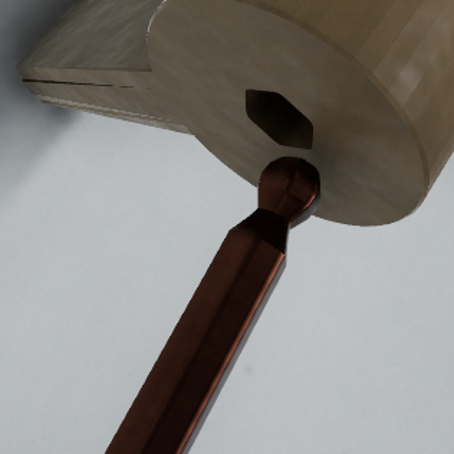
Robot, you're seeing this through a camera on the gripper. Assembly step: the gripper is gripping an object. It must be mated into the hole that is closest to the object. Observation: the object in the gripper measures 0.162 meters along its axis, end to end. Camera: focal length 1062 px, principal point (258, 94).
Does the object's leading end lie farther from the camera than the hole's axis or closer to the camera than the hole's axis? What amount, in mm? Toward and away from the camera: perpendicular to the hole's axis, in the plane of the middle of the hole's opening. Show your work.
Leading end at (302, 165), hole at (278, 119)
Gap along the axis ≈ 2.5 mm
Pushed straight in, it lands at (312, 151)
Its miss has a component of 6.3 px farther from the camera
Scale that way ≈ 3.7 px/mm
Offset = 6.3 / 3.7 = 1.7 mm
=> farther, 1.7 mm
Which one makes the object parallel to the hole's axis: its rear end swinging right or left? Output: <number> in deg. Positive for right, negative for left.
-6
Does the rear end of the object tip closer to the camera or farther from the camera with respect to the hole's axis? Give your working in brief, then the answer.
If it were straight, the object would be seen about 62° from end-on
It's seen about 67° from end-on
Its rear end leans 67 - 62 = 5° farther from the camera, so its leading end points closer to the camera
=> farther
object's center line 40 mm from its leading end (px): (147, 449)
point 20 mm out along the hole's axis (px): (193, 236)
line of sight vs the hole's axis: 61°
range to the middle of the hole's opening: 13.8 cm
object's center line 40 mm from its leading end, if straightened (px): (121, 426)
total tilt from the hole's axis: 7°
